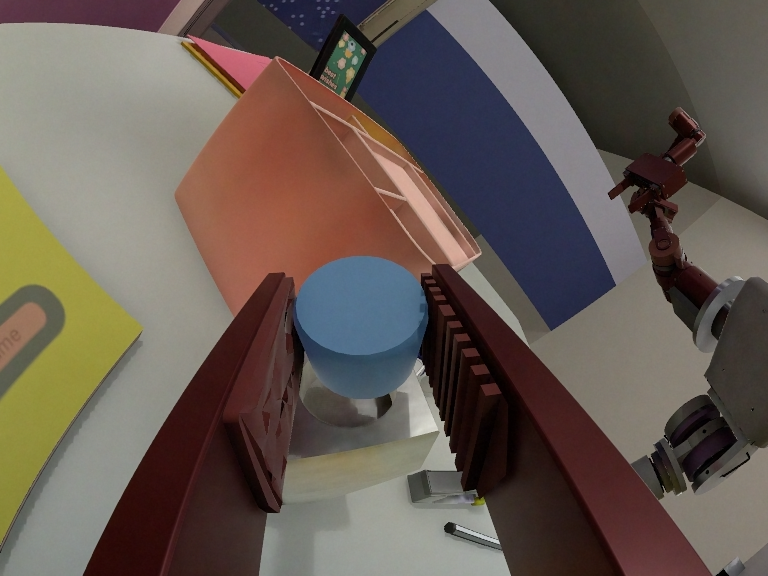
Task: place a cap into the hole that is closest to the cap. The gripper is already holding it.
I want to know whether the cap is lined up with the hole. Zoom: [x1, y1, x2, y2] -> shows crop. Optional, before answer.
[240, 270, 470, 500]
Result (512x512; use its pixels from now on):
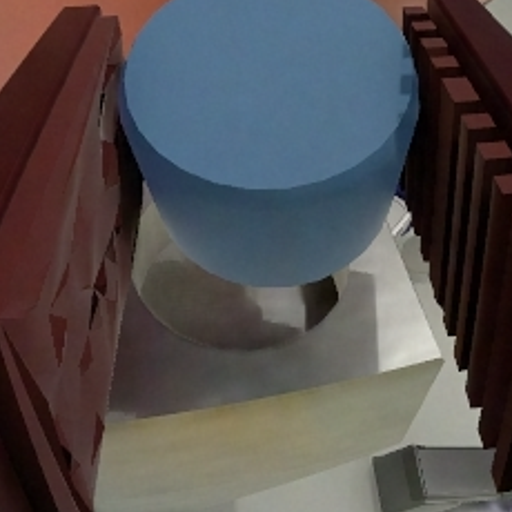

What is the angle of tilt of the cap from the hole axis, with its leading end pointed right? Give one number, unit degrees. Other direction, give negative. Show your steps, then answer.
Leading end at (274, 189)
20 mm back along its center line: (268, 72)
If it were straight, that would be at (283, 55)
The difference has a component of 14.6 px left
At about 10.93 px/mm, that's 14.6 / 10.93 = 1.3 mm
Its back end leans asin(1.3 / 20) = 4° that way, so its leading end points right
Answer: +4

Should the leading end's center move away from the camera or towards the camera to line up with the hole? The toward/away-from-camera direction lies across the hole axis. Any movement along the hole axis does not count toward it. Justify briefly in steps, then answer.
Leading end at (274, 189), hole at (239, 252)
Gap along the axis ≈ 14.7 mm
Pushed straight in, it lands at (269, 260)
Its miss has a component of 6.6 px towards the camera
Scale that way ≈ 6.57 px/mm
Offset = 6.6 / 6.57 = 1.0 mm
Answer: away

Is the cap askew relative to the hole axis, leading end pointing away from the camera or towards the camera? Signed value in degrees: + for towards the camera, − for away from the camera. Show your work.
Leading end at (274, 189)
20 mm back along its center line: (268, 72)
If it were straight, that would be at (283, 55)
The difference has a component of 16.3 px towards the camera
At about 7.4 px/mm, that's 16.3 / 7.4 = 2.2 mm
Its back end leans asin(2.2 / 20) = 6° that way, so its leading end points away from the camera
Answer: -6

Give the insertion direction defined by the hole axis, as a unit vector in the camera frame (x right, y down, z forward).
[-0.09, 0.76, 0.65]
